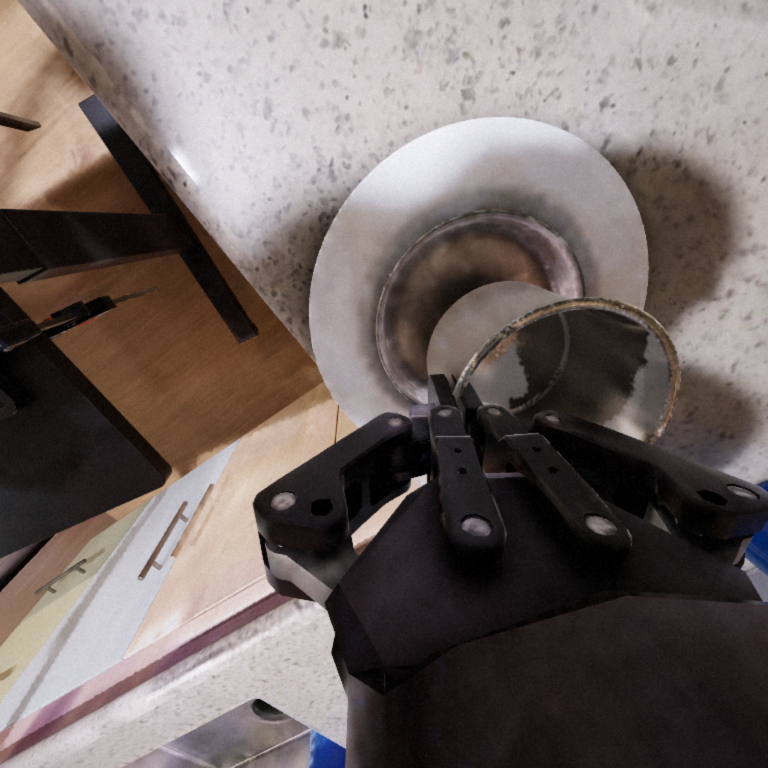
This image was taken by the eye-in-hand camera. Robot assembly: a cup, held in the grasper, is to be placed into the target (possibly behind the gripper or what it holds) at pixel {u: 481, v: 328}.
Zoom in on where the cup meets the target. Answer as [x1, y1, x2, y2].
[340, 130, 730, 520]
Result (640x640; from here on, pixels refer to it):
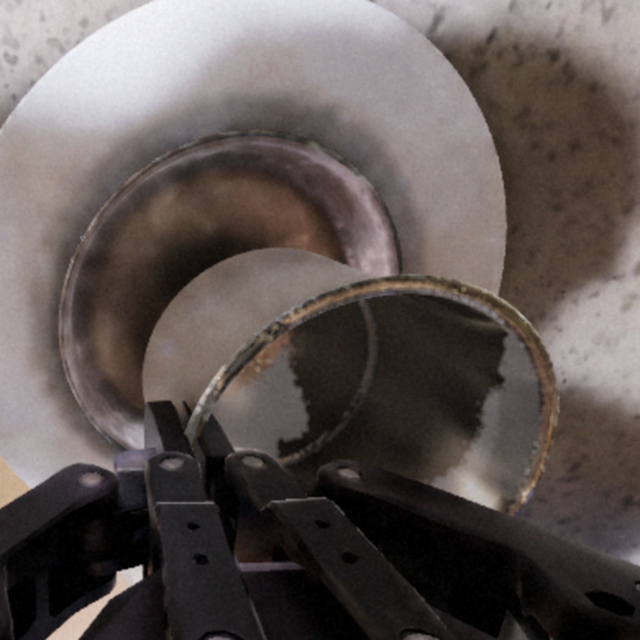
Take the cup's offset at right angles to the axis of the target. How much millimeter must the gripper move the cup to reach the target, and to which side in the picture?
10.9 mm to the left
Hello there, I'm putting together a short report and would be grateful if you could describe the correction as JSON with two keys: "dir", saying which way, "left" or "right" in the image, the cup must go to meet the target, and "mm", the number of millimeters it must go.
{"dir": "left", "mm": 10.9}
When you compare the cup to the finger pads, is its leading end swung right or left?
left
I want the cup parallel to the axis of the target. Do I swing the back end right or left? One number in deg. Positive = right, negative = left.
1
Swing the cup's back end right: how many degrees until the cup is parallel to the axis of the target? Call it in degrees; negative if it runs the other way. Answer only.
1
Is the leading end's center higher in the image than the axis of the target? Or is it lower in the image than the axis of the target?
lower
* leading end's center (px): [258, 368]
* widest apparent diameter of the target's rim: 355 px
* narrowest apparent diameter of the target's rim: 309 px
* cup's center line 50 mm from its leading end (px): [316, 423]
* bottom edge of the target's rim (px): [215, 472]
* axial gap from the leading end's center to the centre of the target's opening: 3.5 mm
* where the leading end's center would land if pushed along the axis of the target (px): [255, 365]
